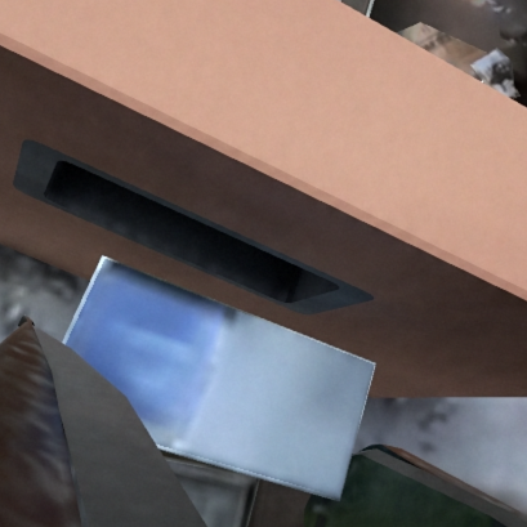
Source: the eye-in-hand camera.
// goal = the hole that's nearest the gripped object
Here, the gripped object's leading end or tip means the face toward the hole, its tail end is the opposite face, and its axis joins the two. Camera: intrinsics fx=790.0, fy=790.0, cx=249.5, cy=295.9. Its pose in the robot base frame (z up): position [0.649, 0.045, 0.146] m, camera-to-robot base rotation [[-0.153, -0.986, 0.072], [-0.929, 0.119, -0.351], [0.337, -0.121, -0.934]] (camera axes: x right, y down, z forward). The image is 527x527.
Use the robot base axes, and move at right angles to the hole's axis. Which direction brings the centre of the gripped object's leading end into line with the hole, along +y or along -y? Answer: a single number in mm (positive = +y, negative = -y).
6
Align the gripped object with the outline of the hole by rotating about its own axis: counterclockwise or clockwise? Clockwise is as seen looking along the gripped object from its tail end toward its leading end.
Clockwise
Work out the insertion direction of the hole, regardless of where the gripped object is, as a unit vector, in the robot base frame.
[0.87, -0.49, 0.00]
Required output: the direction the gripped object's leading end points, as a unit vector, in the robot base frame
[0.87, -0.49, 0.02]
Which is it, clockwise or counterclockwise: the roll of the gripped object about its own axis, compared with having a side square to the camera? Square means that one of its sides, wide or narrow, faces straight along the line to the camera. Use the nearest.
Clockwise
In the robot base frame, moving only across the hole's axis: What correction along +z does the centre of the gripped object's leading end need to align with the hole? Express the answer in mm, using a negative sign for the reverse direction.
-3
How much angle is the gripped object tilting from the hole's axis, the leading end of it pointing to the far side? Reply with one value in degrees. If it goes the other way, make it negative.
-1
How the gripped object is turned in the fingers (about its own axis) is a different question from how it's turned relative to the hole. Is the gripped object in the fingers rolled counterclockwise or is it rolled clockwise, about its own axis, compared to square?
Counterclockwise
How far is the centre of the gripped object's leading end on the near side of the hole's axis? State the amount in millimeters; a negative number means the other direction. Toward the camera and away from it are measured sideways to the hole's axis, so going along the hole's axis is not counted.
2
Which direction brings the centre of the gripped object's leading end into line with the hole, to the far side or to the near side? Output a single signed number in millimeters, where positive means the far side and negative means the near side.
2
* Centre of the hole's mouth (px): [187, 240]
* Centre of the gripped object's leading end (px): [230, 317]
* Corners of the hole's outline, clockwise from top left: [58, 157], [344, 287], [286, 304], [42, 197]
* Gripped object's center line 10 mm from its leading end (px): [197, 410]
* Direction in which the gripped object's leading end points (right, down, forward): [0.32, -0.92, 0.22]
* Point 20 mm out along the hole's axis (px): [119, 419]
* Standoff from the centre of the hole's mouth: 7 mm
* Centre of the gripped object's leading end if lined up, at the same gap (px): [166, 298]
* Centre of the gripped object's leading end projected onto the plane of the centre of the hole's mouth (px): [251, 259]
